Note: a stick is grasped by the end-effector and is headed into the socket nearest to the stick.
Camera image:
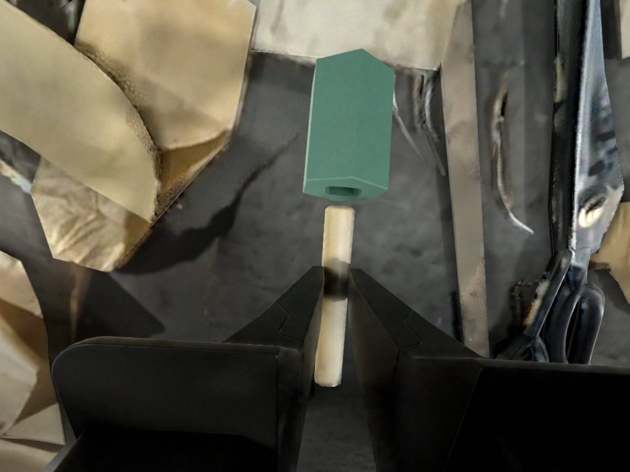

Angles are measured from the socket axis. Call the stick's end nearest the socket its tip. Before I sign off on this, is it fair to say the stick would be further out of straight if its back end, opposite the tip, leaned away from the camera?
Yes

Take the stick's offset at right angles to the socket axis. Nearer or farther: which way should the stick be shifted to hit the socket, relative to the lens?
Nearer
